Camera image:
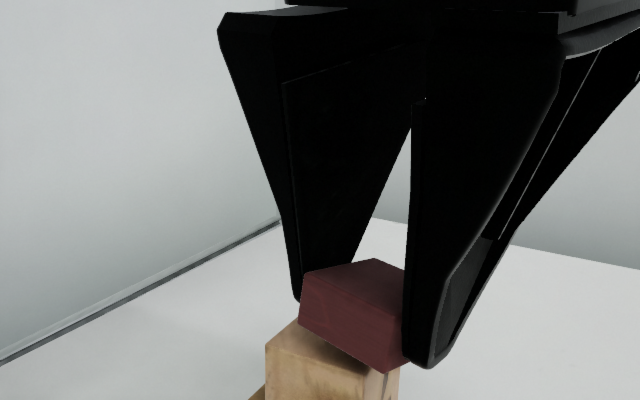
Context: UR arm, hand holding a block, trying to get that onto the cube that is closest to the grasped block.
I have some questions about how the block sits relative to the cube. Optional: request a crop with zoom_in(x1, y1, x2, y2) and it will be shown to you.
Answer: zoom_in(160, 50, 510, 400)
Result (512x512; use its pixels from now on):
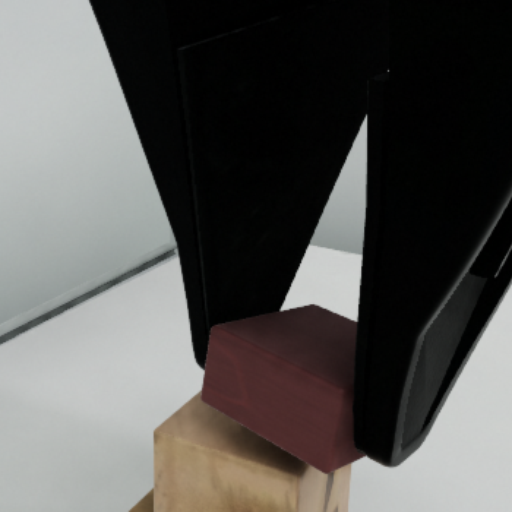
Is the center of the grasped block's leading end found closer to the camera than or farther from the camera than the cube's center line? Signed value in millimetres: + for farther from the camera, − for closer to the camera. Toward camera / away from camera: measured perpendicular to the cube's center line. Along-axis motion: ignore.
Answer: -7
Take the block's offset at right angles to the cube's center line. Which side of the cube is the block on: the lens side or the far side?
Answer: the lens side
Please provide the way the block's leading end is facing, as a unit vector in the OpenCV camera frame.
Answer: [-0.15, 0.96, 0.22]
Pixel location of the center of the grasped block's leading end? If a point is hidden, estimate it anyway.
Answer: (312, 416)
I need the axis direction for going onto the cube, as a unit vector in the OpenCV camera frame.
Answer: [-0.02, 0.96, 0.29]
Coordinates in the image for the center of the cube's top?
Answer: (258, 413)
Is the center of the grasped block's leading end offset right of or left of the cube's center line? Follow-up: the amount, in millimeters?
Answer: Right, 10 mm
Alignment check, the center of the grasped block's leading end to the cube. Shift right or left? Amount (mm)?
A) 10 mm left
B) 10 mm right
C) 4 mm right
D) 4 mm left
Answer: A
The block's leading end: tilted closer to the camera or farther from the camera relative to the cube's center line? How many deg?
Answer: Closer, 5 degrees
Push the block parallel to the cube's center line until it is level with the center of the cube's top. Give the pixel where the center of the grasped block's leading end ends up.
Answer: (311, 437)
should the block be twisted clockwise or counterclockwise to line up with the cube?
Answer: counterclockwise
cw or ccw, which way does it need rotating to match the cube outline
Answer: ccw
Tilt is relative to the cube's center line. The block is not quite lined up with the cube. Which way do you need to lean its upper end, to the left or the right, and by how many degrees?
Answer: To the left, 7°
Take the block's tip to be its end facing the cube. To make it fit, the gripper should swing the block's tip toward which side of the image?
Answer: Right
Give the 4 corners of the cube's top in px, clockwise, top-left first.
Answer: (150, 429), (227, 364), (358, 399), (298, 475)
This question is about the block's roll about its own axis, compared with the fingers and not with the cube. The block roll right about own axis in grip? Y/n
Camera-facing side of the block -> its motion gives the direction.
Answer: No
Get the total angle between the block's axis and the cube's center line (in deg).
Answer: 8 degrees
